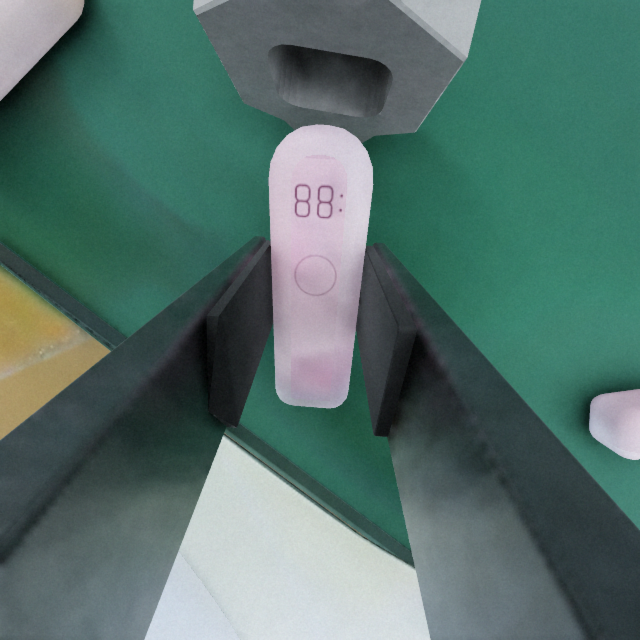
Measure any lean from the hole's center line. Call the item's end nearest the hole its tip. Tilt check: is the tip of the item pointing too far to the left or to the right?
left
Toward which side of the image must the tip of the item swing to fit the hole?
Right
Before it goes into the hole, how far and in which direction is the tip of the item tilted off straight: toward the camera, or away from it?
12.8° toward the camera
